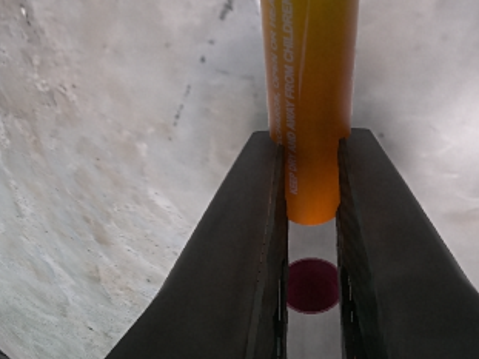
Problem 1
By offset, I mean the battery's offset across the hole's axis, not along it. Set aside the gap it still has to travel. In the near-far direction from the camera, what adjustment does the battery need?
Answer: Move it farther from the camera.

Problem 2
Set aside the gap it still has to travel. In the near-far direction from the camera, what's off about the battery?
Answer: It's too near the camera.

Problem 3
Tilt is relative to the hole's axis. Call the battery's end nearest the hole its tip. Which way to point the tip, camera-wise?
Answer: Toward the camera.

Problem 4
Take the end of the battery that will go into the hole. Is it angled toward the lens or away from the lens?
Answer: Away from the lens

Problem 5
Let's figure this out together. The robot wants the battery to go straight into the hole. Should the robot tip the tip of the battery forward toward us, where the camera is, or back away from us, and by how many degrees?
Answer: Forward toward us, 4 degrees.
